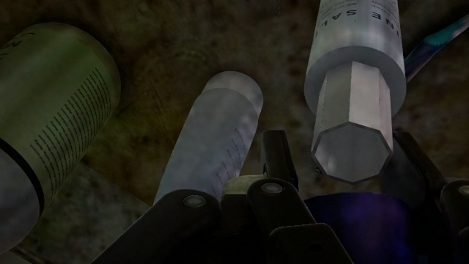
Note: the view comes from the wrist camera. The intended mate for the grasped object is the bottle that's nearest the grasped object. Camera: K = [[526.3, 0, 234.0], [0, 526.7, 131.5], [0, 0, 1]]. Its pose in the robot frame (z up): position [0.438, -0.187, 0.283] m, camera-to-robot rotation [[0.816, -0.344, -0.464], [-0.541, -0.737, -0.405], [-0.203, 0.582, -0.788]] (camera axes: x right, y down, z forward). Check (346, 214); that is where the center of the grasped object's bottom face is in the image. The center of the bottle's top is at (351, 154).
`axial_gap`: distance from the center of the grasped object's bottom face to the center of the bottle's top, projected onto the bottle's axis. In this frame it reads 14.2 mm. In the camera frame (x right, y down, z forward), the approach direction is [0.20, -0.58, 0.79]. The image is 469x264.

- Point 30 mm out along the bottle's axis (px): (348, 228)
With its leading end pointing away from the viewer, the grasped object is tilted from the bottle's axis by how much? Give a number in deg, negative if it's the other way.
-26
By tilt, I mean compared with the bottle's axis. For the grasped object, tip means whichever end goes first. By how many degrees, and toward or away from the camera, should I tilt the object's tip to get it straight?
26 degrees, away from the camera.
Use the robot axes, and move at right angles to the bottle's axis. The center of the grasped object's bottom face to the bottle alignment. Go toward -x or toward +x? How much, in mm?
+x, 6 mm
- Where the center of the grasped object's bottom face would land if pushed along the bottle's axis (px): (348, 182)
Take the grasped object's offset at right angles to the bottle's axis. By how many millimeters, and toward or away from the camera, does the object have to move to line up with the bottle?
11 mm toward the camera.
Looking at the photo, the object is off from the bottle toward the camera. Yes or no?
No
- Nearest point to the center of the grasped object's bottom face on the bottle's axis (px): (349, 186)
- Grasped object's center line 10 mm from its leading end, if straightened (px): (345, 240)
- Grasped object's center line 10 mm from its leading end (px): (349, 249)
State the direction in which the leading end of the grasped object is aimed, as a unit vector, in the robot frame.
[0.09, 0.44, -0.89]
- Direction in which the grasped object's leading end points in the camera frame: [0.02, -0.87, 0.48]
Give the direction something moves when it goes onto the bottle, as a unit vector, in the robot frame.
[0.00, 0.00, -1.00]
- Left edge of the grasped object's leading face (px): (284, 217)
